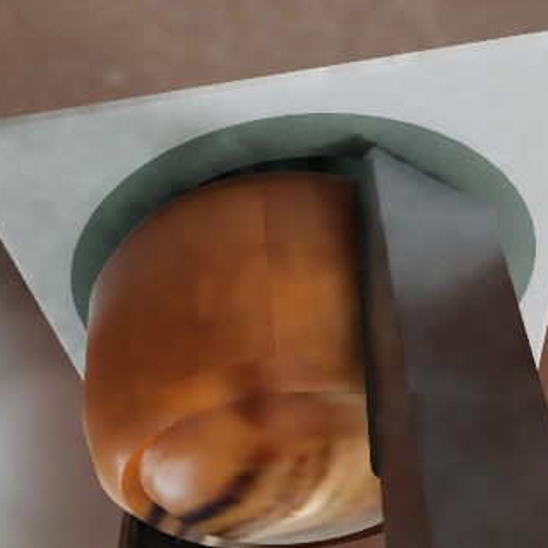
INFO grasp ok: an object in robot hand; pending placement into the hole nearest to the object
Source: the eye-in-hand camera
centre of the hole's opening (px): [301, 294]
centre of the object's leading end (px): [274, 296]
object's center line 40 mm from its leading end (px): [293, 491]
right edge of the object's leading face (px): [446, 278]
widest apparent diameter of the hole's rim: 372 px
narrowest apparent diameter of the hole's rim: 233 px
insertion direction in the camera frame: [-0.04, -0.81, 0.59]
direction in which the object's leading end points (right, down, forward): [-0.05, -0.80, 0.59]
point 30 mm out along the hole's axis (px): [315, 434]

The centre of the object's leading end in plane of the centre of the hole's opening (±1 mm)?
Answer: yes
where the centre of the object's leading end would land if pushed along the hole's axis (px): [274, 294]
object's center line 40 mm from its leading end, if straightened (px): [289, 492]
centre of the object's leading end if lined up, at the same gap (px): [301, 297]

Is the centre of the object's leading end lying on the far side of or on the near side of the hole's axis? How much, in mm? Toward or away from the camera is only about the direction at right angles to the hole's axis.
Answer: near side, 1 mm
